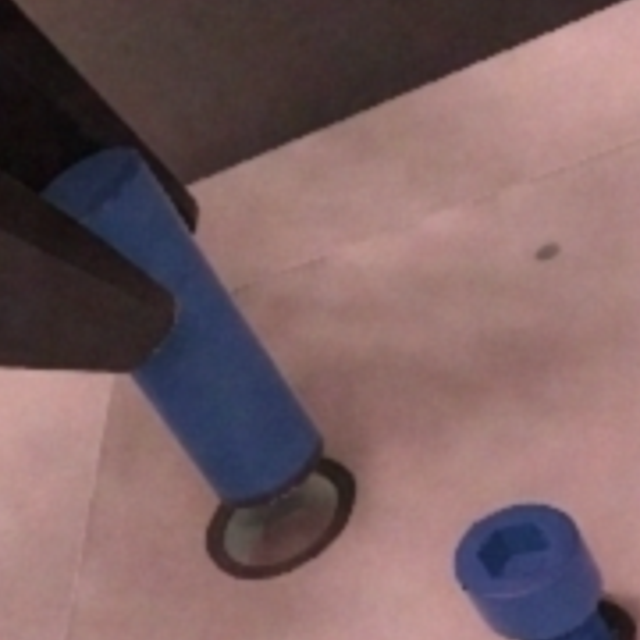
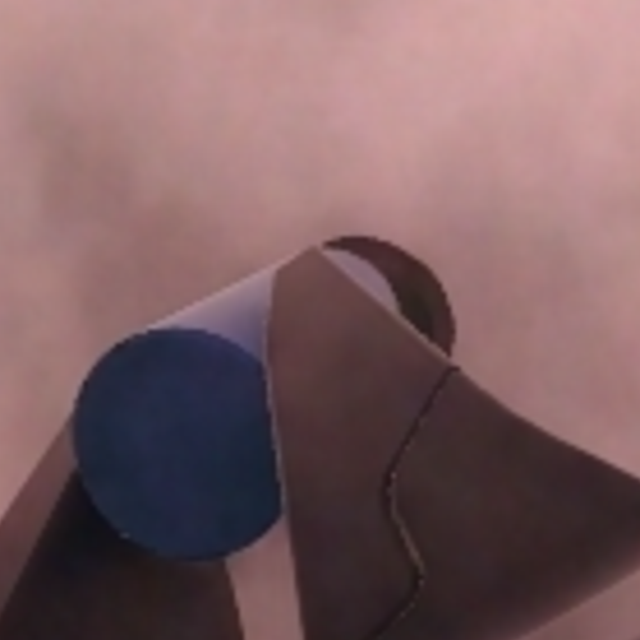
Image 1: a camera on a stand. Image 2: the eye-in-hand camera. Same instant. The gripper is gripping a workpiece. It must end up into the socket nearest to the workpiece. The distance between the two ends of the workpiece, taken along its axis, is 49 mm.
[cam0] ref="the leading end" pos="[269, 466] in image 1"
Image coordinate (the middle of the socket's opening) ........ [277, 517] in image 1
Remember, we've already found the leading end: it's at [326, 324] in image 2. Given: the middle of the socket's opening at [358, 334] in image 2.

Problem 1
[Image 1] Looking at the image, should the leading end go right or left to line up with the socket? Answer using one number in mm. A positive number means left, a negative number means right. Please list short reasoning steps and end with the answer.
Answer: Leading end at [269, 466], socket at [277, 517]
Gap along the axis ≈ 9.0 mm
Pushed straight in, it lands at [299, 507]
Its miss has a component of 22.6 px right
Scale that way ≈ 7.46 px/mm
Offset = 22.6 / 7.46 = 3.0 mm
Answer: 3.0
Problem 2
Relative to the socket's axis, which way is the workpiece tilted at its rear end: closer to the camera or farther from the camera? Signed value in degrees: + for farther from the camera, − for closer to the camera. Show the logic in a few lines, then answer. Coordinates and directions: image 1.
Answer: Leading end at [269, 466]
30 mm back along its center line: [160, 305]
If it were straight, that would be at [161, 315]
The difference has a component of 9.5 px farther from the camera
At about 4.3 px/mm, that's 9.5 / 4.3 = 2.2 mm
Its rear end leans asin(2.2 / 30) = 4° that way, so its leading end points closer to the camera
Answer: 4
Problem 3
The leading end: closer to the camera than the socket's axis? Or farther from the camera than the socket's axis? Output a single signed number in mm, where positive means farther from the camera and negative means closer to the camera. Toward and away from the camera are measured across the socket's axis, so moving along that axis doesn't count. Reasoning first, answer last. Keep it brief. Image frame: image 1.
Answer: Leading end at [269, 466], socket at [277, 517]
Gap along the axis ≈ 9.0 mm
Pushed straight in, it lands at [299, 507]
Its miss has a component of 4.0 px closer to the camera
Scale that way ≈ 4.8 px/mm
Offset = 4.0 / 4.8 = 0.8 mm
Answer: -0.8
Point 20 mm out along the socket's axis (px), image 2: [332, 359]
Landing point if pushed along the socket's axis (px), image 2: [338, 315]
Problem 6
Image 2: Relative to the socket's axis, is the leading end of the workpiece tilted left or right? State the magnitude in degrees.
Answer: Right, 3°
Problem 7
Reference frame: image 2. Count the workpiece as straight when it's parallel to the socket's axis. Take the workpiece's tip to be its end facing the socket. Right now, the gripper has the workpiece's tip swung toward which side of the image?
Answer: Right
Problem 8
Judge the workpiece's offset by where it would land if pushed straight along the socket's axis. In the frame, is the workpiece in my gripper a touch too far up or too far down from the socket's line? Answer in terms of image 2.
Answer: up
